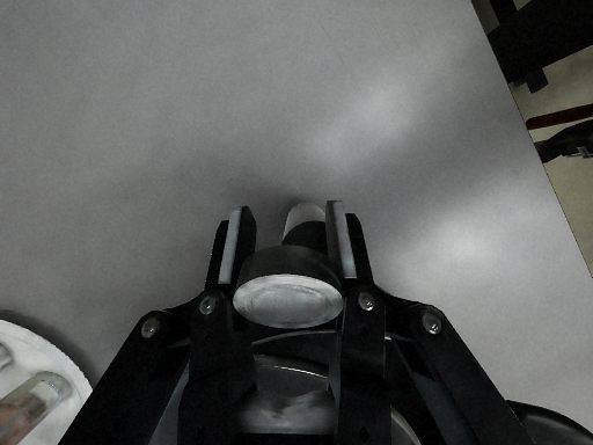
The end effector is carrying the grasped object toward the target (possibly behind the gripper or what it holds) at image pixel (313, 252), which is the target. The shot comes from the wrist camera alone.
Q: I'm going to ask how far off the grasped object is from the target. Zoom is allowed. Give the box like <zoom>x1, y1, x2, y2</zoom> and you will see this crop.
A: <zoom>200, 170, 410, 380</zoom>
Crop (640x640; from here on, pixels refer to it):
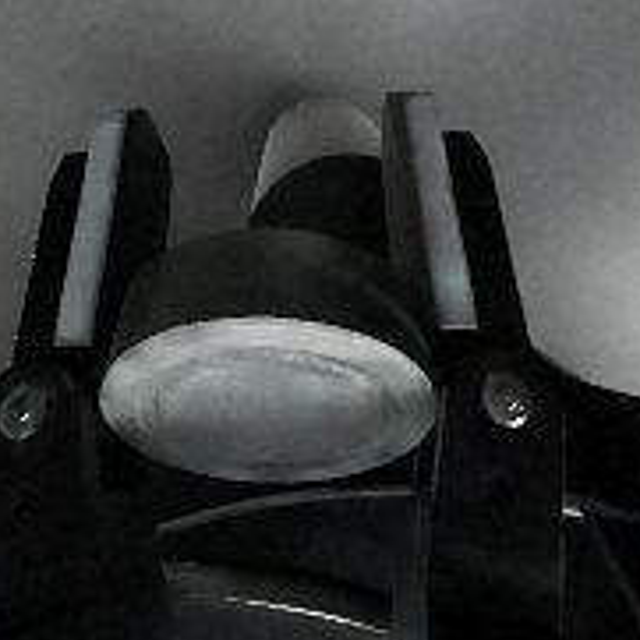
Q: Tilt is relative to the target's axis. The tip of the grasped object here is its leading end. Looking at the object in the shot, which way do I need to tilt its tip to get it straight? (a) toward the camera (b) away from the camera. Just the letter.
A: b
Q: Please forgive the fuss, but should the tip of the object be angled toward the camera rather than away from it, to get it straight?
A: No
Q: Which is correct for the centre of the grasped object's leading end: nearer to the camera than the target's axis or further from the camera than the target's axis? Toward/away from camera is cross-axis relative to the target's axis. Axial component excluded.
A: nearer
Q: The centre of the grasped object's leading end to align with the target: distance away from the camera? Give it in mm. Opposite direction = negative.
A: 3.9
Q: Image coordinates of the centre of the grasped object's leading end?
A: (272, 326)
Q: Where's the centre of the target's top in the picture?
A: (344, 251)
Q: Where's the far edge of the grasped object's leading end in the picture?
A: (286, 397)
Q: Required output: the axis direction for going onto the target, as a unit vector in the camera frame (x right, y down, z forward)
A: [0.01, -0.23, 0.97]
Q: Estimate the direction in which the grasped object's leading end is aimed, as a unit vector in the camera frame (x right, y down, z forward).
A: [0.02, -0.66, 0.75]
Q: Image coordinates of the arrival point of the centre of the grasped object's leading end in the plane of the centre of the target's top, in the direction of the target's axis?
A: (279, 237)
